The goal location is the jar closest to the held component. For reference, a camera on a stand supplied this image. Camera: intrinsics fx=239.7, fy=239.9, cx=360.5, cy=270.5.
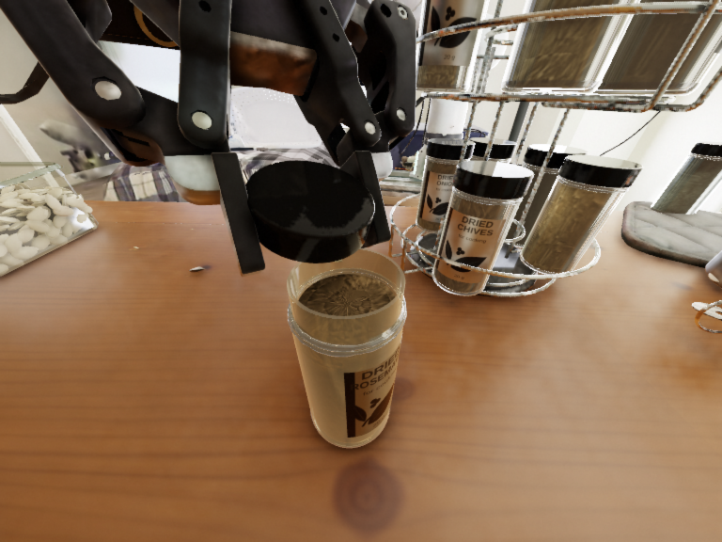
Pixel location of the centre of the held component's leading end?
(311, 219)
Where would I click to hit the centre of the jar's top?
(346, 276)
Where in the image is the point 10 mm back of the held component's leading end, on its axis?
(313, 198)
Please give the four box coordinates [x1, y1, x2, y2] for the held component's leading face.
[249, 186, 367, 263]
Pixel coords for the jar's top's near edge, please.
(354, 319)
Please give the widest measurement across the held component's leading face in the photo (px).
120 px
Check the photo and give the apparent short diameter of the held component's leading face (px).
76 px
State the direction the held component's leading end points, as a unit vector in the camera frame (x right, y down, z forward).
[-0.23, 0.62, 0.75]
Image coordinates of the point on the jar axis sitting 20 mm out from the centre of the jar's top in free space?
(344, 221)
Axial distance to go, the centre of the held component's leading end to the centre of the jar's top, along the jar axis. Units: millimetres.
11 mm
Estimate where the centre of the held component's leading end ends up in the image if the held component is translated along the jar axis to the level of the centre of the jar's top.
(314, 245)
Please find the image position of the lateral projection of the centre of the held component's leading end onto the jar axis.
(345, 247)
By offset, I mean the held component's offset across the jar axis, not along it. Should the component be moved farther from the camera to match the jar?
No
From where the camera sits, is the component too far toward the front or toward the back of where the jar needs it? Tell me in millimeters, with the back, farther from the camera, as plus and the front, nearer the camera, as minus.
+24 mm
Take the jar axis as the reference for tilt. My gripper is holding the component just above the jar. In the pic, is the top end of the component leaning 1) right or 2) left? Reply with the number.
1
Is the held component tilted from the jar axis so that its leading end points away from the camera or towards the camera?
away
